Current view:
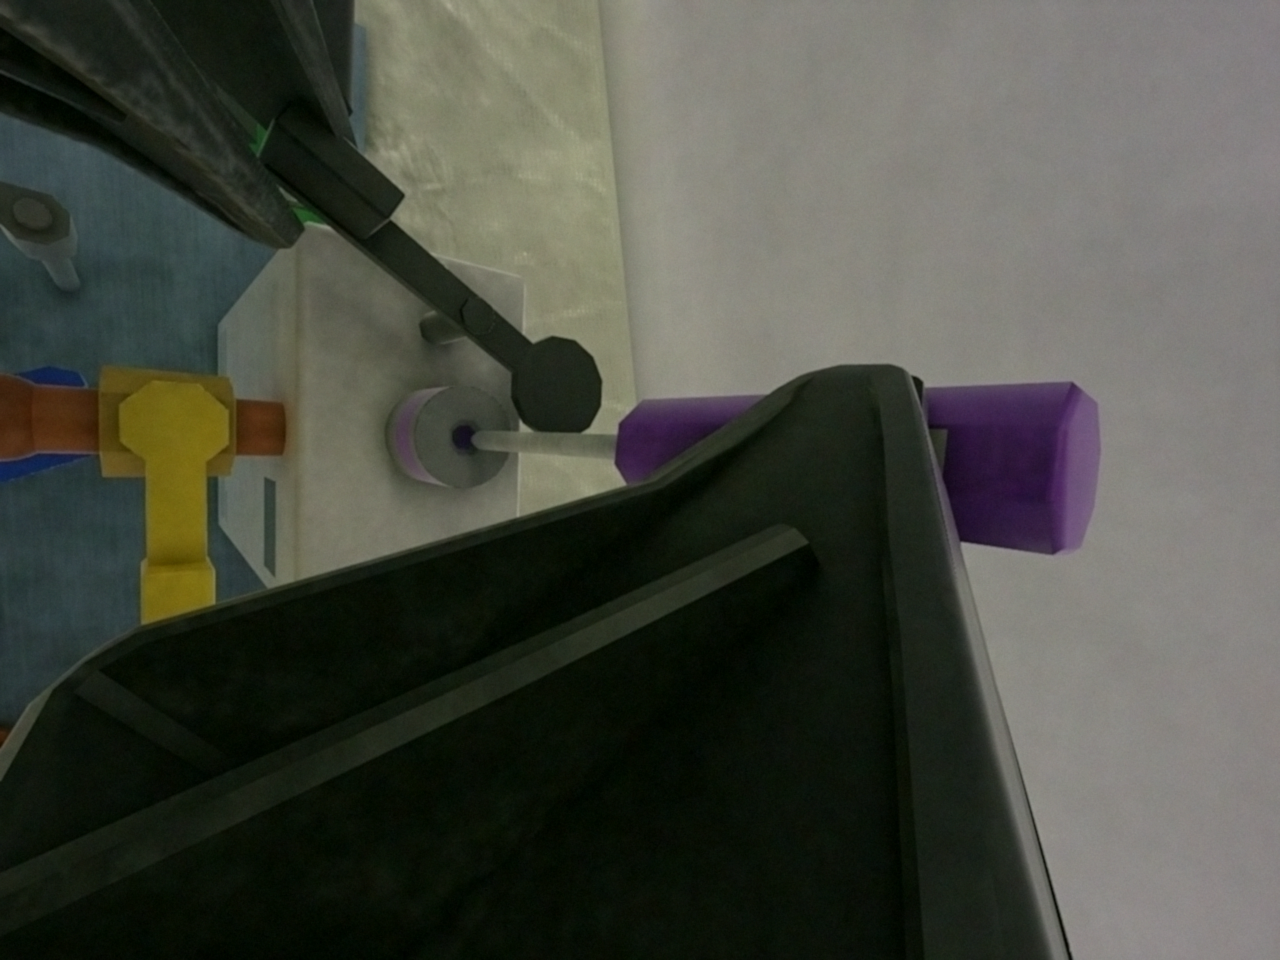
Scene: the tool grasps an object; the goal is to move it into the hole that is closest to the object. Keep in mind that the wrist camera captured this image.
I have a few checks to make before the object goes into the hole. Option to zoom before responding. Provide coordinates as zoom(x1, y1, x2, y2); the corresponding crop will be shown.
zoom(430, 380, 540, 490)
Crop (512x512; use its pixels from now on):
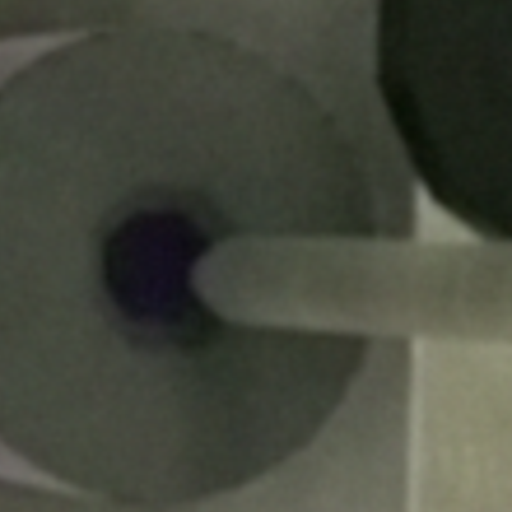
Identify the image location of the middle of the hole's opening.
[168, 267]
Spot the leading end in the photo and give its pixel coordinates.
[210, 277]
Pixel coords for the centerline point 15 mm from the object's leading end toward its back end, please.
[334, 284]
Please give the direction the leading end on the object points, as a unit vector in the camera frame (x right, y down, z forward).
[-0.67, -0.08, 0.74]
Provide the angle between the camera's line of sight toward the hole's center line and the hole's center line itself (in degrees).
24°
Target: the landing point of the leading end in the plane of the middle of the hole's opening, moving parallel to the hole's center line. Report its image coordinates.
[204, 277]
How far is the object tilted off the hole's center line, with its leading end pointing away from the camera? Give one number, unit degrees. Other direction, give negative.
-1
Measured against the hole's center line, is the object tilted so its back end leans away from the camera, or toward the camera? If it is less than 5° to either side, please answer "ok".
ok
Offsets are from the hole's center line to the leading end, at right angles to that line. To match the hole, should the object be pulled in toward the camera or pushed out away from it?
Pulled in
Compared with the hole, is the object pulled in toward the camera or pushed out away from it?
Pushed out
